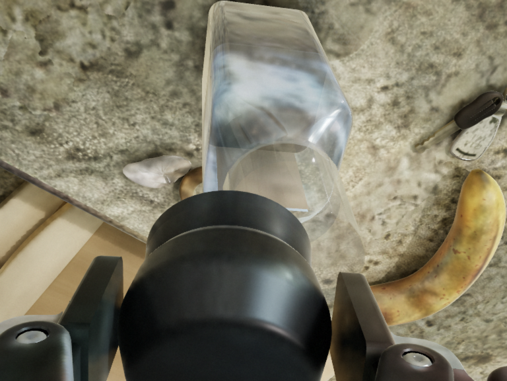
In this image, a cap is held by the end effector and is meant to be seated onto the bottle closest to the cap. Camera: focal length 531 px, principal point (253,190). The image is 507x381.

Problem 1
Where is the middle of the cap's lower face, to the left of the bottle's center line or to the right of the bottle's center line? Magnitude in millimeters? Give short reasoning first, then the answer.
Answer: Leading end at (228,255), bottle at (297,267)
Gap along the axis ≈ 5.7 mm
Pushed straight on, it lands at (228,242)
Its miss has a component of 64.9 px to the left
Scale that way ≈ 3.26 px/mm
Offset = 64.9 / 3.26 = 19.9 mm
=> Left, 19.9 mm

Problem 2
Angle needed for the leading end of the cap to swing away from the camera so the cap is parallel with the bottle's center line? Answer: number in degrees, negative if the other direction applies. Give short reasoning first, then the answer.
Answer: If it were straight, the cap would be seen about 44° from end-on
It's seen about 43° from end-on
Its tail end leans 44 - 43 = 1° nearer to the camera, so its leading end points further from the camera
=> -1

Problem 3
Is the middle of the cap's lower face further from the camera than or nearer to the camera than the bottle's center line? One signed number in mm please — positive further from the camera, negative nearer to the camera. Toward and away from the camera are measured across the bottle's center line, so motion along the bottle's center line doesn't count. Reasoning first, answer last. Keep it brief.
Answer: Leading end at (228,255), bottle at (297,267)
Gap along the axis ≈ 5.7 mm
Pushed straight on, it lands at (228,242)
Its miss has a component of 33.6 px nearer to the camera
Scale that way ≈ 2.36 px/mm
Offset = 33.6 / 2.36 = 14.2 mm
=> -14.2

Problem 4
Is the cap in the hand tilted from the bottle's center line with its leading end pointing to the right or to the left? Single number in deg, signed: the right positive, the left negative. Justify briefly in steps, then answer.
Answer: Leading end at (228,255)
30 mm back along its center line: (224,340)
If it were straight, that would be at (234,341)
The difference has a component of 9.0 px to the left
At about 4.09 px/mm, that's 9.0 / 4.09 = 2.2 mm
Its tail end leans asin(2.2 / 30) = 4° that way, so its leading end points to the right
=> 4

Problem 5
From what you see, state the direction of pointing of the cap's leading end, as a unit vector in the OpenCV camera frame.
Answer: [0.00, -0.59, 0.81]
